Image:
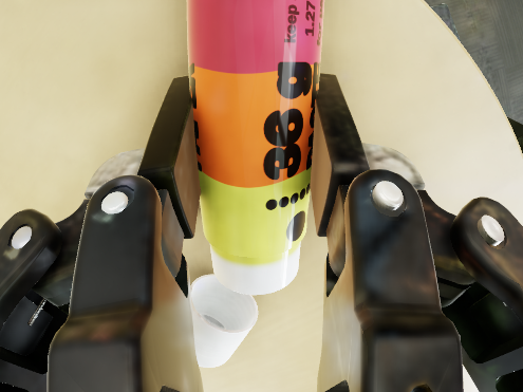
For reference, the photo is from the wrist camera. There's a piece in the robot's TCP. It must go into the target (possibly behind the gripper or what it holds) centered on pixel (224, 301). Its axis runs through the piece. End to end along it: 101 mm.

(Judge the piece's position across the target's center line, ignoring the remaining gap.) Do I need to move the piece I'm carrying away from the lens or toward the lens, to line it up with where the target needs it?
I need to move it away from the lens.
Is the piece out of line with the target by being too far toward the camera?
Yes
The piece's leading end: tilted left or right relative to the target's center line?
right
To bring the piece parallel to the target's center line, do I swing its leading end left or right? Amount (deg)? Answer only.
left, 24 degrees
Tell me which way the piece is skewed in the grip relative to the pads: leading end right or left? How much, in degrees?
left, 1 degree
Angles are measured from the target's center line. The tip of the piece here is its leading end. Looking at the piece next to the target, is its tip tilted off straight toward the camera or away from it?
Its tip is tilted off away from the camera.
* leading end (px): (255, 264)
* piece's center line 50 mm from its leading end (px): (254, 100)
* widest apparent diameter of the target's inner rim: 69 px
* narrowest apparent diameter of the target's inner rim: 48 px
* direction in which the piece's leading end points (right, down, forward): [-0.03, 0.78, 0.63]
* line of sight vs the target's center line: 46 degrees
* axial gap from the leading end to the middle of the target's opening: 29 mm
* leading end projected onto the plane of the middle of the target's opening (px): (222, 318)
